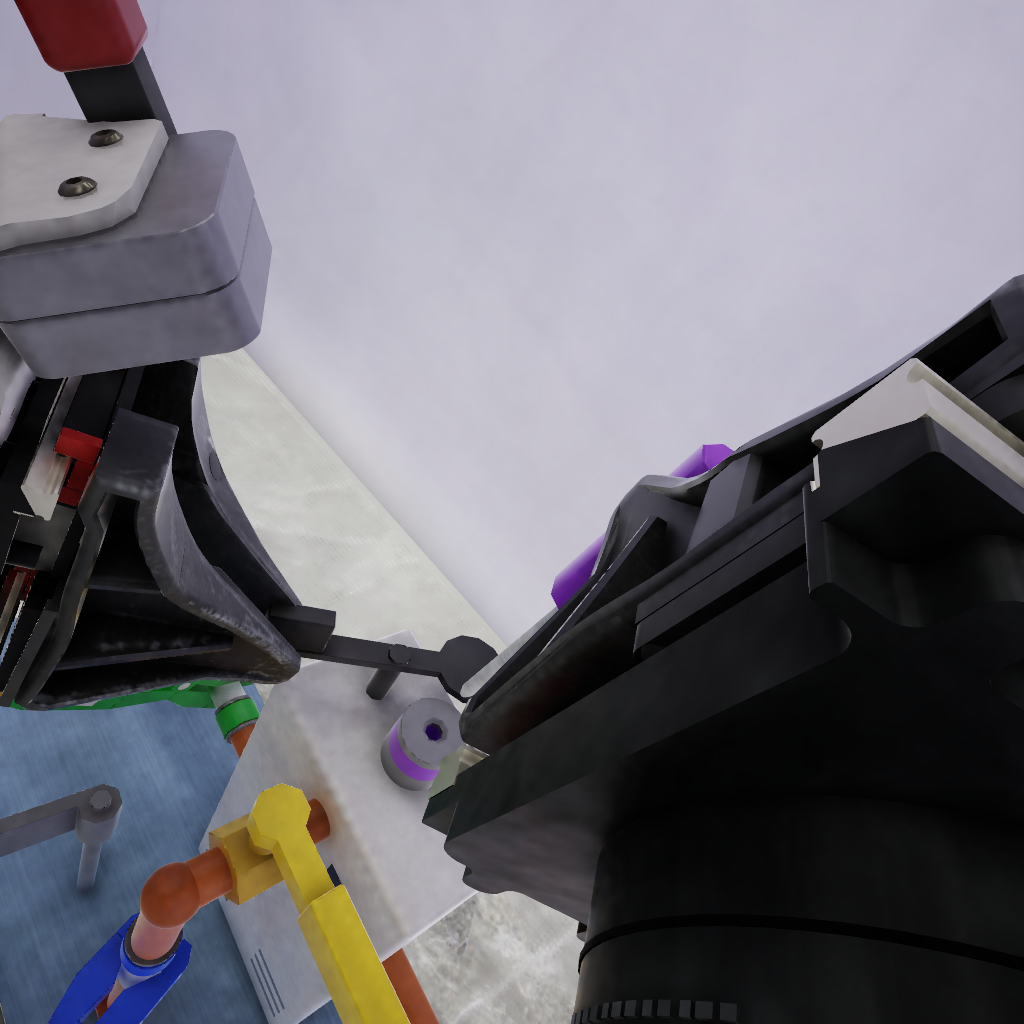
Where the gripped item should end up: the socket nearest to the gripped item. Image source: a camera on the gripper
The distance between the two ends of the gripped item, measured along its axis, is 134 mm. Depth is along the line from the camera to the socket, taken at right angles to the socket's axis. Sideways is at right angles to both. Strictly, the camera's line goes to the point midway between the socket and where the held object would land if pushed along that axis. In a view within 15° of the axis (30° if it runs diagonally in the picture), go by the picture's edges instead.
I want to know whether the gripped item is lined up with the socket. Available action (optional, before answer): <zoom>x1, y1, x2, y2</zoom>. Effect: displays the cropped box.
<zoom>380, 620, 530, 770</zoom>
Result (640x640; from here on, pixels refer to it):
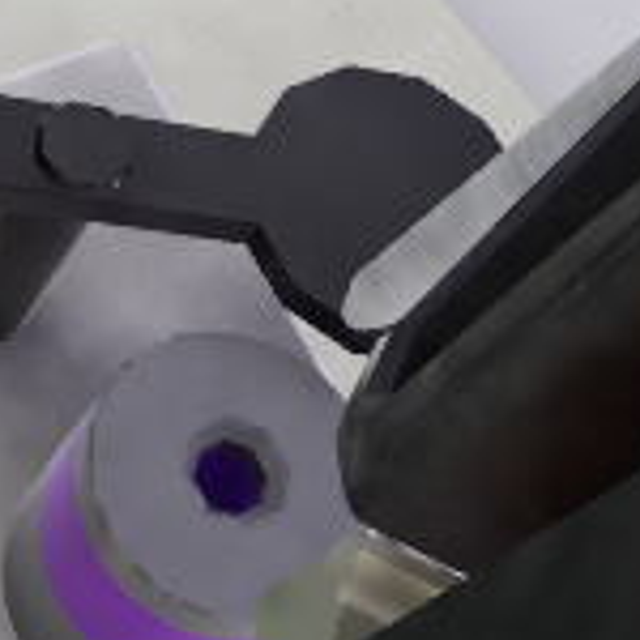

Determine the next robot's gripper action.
Tilt the gripped item's top 6.5 degrees left, pivoting on its bottom. Shift the gripped item 0.1 cm right and 0.2 cm away from the camera. Then slide it straight in.
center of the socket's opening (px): [237, 470]
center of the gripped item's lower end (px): [355, 315]
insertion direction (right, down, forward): [-0.44, 0.64, 0.63]
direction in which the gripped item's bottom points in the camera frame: [-0.51, 0.55, 0.66]
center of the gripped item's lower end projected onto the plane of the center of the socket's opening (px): [218, 481]
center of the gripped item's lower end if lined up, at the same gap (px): [374, 305]
